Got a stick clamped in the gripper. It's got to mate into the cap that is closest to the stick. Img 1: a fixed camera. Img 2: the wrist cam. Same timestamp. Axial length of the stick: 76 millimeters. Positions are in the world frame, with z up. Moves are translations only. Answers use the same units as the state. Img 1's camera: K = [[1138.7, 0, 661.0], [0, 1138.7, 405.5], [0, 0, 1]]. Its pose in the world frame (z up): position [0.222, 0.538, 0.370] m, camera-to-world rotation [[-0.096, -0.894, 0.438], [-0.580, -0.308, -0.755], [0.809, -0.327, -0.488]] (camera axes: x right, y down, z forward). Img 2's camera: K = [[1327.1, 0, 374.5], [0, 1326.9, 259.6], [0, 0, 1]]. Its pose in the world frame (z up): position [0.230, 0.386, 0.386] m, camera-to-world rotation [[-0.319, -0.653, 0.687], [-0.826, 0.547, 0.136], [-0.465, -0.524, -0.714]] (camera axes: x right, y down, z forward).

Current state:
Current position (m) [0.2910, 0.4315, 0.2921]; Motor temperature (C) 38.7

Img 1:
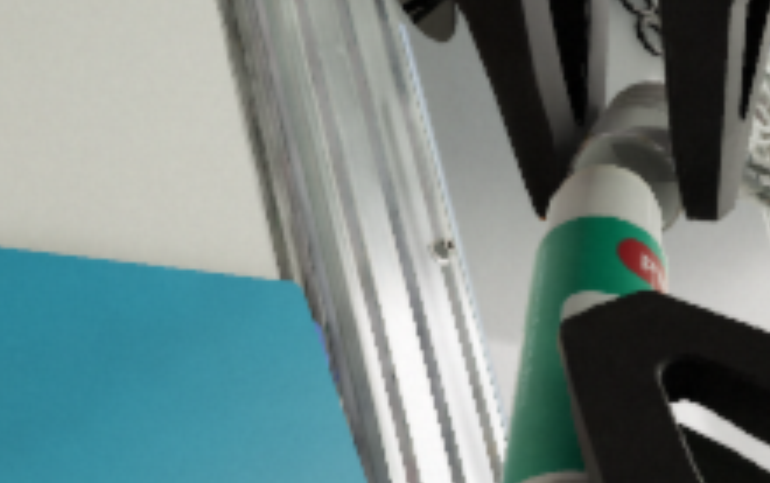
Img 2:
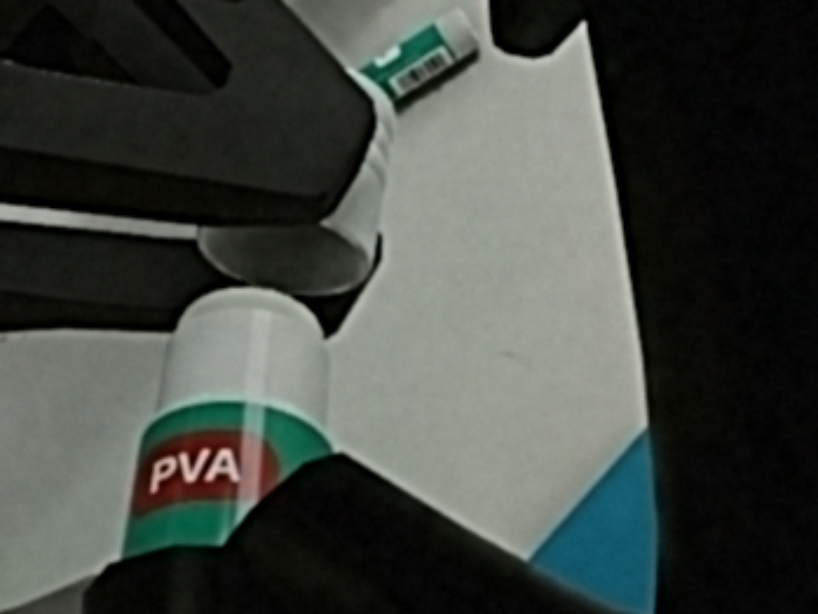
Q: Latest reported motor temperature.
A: 38.7 C
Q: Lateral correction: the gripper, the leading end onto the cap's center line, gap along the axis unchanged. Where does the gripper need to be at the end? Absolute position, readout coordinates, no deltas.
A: [0.2902, 0.4301, 0.2914]
